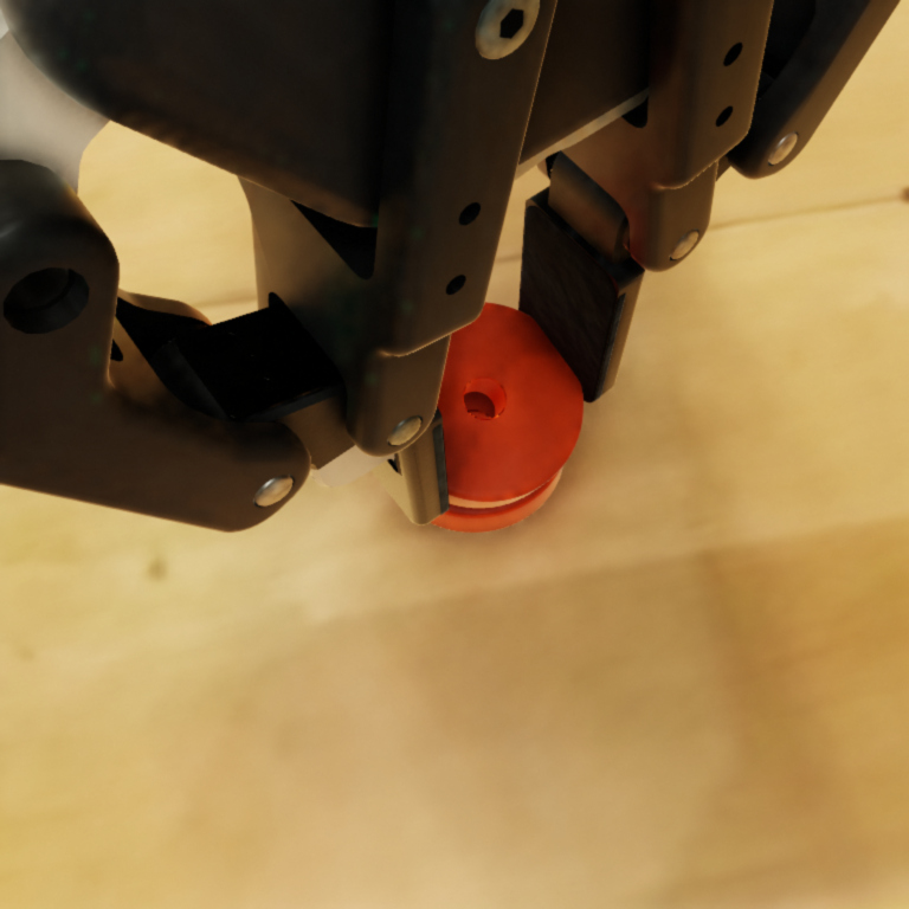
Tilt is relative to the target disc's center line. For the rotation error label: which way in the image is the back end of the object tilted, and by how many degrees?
Right, 10.0°
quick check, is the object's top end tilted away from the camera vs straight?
no
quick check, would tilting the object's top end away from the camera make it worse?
no
